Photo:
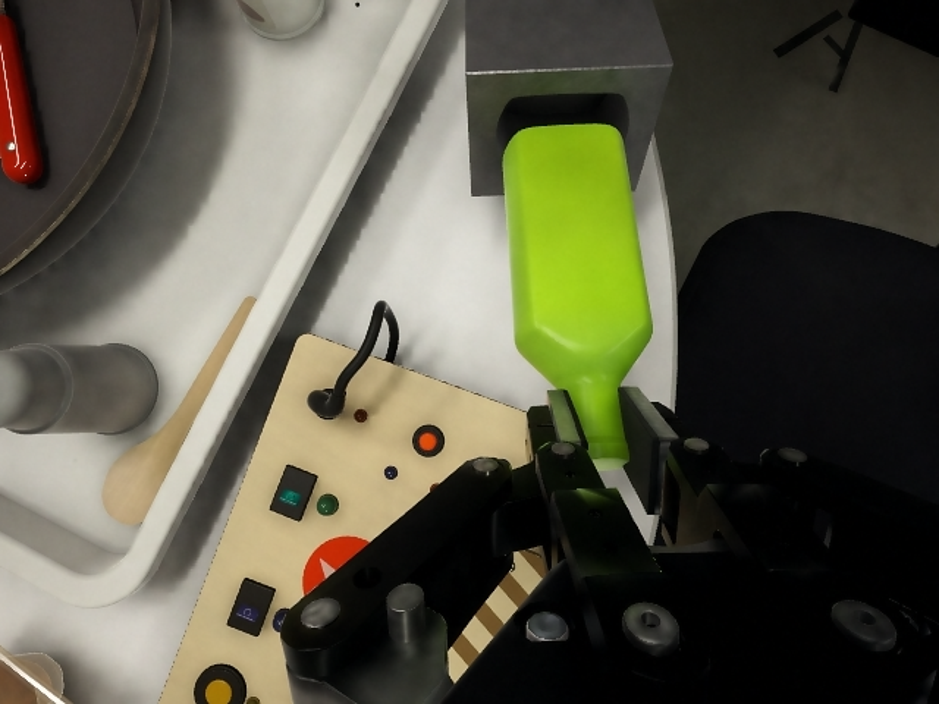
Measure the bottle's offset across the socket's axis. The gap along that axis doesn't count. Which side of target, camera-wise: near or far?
Far.
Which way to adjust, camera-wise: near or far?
Near.
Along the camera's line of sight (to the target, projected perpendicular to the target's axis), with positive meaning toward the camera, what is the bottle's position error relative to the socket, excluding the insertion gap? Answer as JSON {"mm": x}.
{"mm": -5.4}
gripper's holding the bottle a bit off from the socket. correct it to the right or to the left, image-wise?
to the right
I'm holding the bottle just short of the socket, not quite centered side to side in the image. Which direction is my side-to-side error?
Leftward.
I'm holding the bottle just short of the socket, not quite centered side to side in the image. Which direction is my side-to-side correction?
Rightward.
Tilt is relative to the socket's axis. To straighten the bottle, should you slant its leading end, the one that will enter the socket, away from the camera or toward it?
away
